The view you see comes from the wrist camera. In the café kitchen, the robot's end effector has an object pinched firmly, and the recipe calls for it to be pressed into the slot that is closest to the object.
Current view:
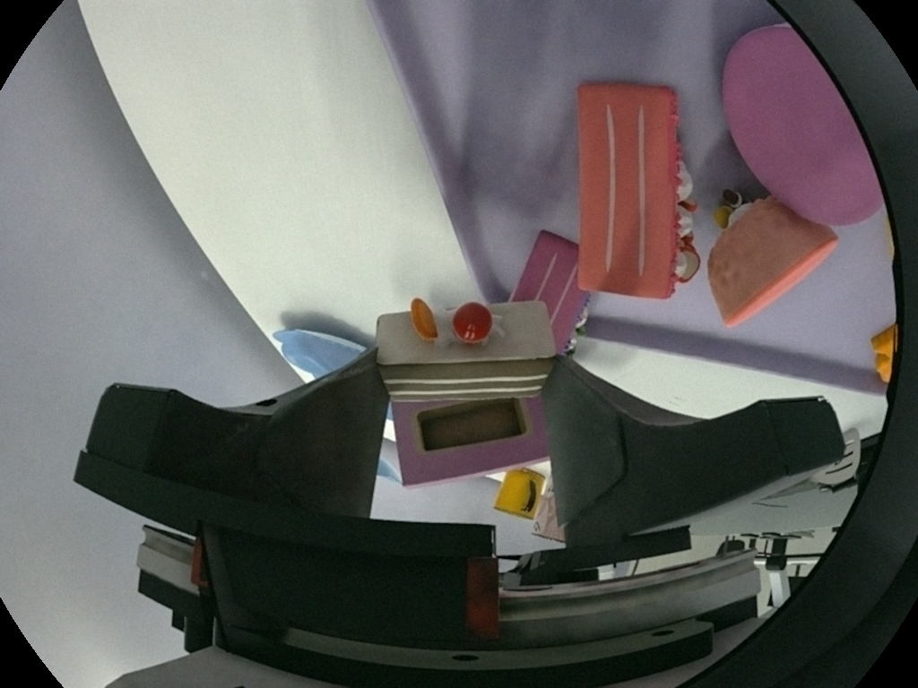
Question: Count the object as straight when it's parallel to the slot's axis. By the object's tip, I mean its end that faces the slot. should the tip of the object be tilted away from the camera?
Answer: yes
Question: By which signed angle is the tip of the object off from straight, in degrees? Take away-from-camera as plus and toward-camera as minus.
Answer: -3°
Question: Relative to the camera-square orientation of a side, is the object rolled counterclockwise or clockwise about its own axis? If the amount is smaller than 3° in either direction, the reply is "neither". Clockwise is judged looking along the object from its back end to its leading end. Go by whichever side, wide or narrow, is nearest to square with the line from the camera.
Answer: Counterclockwise
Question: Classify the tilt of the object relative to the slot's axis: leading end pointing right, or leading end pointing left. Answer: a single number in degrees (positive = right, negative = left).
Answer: -1
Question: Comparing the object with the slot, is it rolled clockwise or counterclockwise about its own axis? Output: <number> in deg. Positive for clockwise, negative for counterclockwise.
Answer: 8
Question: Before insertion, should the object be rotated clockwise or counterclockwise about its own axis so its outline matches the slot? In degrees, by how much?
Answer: Counterclockwise, 8°
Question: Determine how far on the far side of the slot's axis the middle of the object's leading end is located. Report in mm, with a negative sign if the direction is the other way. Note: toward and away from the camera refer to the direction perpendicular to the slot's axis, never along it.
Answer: 1.8
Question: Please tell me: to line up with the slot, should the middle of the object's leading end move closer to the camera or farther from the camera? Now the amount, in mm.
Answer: Closer, 1.8 mm
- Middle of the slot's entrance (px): (471, 422)
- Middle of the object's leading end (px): (462, 374)
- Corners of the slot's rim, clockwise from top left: (415, 410), (516, 391), (528, 433), (422, 454)
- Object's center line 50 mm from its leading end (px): (465, 306)
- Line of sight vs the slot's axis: 15°
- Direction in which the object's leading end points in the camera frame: [-0.01, 0.51, 0.86]
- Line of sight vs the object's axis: 26°
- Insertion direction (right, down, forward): [0.02, 0.46, 0.89]
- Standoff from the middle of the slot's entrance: 75.4 mm
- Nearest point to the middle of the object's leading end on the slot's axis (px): (473, 378)
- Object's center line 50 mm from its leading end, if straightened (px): (461, 313)
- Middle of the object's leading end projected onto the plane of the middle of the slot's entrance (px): (463, 420)
